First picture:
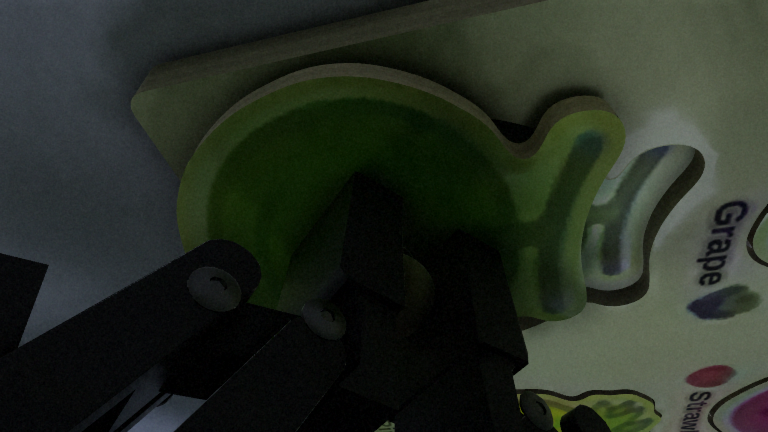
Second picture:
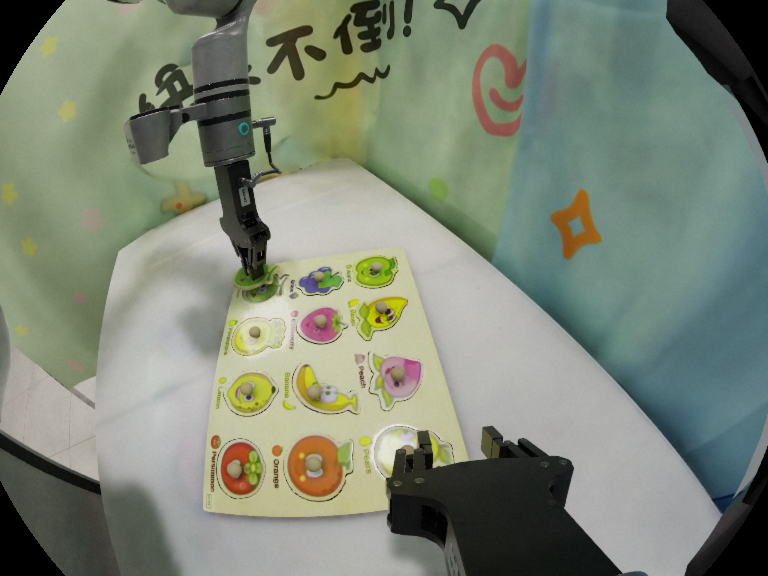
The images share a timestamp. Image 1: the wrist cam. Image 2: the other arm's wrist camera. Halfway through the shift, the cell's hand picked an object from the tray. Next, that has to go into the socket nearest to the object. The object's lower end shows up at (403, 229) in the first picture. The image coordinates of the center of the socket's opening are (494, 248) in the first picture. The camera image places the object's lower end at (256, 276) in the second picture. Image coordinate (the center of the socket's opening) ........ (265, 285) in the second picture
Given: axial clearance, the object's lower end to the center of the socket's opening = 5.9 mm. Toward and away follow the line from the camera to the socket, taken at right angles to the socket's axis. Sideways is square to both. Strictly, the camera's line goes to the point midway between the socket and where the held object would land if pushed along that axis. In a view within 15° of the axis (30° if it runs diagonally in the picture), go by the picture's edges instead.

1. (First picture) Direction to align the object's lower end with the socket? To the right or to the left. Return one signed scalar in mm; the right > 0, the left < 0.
13.9

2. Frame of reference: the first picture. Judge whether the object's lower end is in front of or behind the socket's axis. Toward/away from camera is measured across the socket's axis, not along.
In front

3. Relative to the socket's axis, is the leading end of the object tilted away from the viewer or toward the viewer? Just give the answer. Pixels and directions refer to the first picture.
Away

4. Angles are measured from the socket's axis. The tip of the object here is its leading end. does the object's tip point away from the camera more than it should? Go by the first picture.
yes

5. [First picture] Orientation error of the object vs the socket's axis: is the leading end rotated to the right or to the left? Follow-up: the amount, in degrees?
1.9° left

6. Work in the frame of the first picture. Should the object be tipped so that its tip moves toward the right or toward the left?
Its tip should move toward the right.
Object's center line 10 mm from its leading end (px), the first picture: (403, 277)
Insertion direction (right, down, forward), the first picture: [0.04, -0.71, 0.70]
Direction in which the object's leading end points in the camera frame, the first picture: [0.02, -0.61, 0.79]
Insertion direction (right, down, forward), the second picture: [0.03, 0.70, 0.72]
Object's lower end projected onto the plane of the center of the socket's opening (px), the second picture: (258, 279)
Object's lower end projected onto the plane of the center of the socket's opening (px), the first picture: (404, 201)

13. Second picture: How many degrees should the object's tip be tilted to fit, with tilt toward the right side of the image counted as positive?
5.5°

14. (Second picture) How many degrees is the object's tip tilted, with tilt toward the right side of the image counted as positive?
-5.5°
